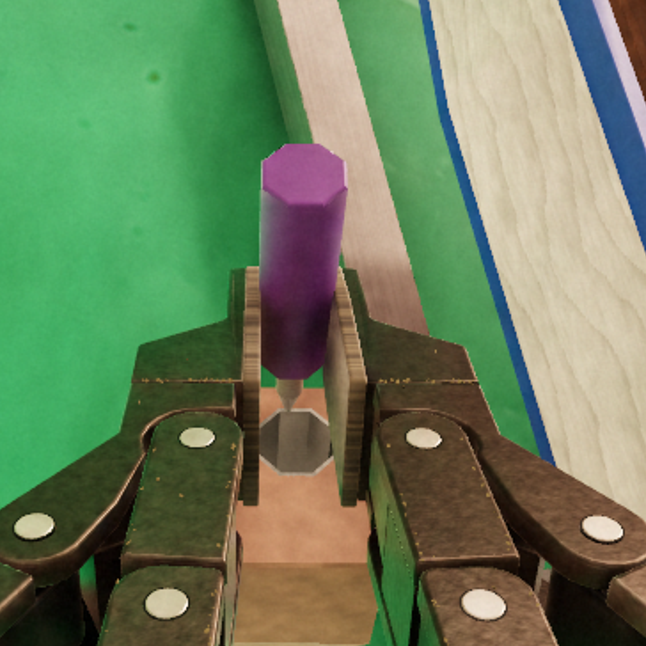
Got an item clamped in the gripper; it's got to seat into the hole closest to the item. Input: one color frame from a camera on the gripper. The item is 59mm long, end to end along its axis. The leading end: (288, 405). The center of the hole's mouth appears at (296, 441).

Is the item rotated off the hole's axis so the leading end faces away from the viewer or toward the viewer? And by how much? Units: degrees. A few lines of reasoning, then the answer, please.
Leading end at (288, 405)
50 mm back along its center line: (301, 217)
If it were straight, that would be at (301, 194)
The difference has a component of 22.4 px toward the viewer
At about 5.15 px/mm, that's 22.4 / 5.15 = 4.3 mm
Its tail end leans asin(4.3 / 50) = 5° that way, so its leading end points away from the viewer
So: 5 degrees away
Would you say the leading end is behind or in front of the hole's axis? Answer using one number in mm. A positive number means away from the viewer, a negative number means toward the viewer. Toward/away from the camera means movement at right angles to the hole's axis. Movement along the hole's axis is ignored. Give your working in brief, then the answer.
Leading end at (288, 405), hole at (296, 441)
Gap along the axis ≈ 0.4 mm
Pushed straight in, it lands at (287, 407)
Its miss has a component of 33.6 px away from the viewer
Scale that way ≈ 4.78 px/mm
Offset = 33.6 / 4.78 = 7.0 mm
So: +7.0
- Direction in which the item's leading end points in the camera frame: [0.00, 0.54, 0.84]
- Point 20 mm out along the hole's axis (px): (301, 370)
